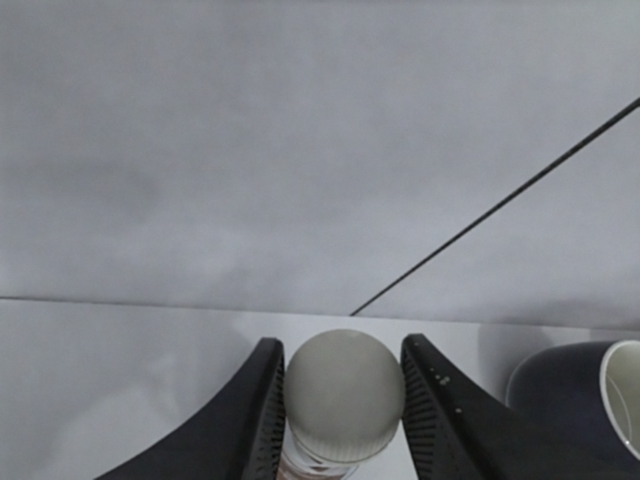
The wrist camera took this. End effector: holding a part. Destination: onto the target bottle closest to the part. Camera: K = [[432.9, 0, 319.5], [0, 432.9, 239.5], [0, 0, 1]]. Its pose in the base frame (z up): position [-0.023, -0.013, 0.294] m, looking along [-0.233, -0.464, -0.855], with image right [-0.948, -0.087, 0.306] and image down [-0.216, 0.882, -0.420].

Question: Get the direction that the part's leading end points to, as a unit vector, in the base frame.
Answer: [-0.33, 0.25, -0.91]

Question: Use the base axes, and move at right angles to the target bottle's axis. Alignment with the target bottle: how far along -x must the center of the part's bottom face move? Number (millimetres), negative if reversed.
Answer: 1

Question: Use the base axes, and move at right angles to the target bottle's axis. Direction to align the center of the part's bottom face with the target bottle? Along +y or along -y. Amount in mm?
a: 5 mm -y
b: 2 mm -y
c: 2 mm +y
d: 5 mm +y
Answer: d

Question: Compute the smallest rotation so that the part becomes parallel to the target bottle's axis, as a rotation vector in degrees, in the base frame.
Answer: [-15, -20, 0]

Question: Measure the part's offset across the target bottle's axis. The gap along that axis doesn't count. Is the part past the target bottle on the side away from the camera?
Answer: Yes

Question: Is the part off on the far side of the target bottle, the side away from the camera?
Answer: Yes

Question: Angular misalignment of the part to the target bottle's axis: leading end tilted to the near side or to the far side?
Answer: Far side

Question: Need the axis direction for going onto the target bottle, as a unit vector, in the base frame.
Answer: [0.00, 0.00, -1.00]
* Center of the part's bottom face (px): (342,405)
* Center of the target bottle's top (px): (332,426)
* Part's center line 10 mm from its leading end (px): (343,390)
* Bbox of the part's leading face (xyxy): [286, 353, 400, 467]
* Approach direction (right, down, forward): [-0.31, 0.42, 0.85]
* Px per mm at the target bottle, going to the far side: 3.2
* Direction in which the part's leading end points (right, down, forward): [0.02, 0.67, 0.74]
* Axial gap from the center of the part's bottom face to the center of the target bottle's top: 9 mm
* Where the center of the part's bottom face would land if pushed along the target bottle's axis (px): (331,408)
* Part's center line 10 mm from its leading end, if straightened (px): (356,401)
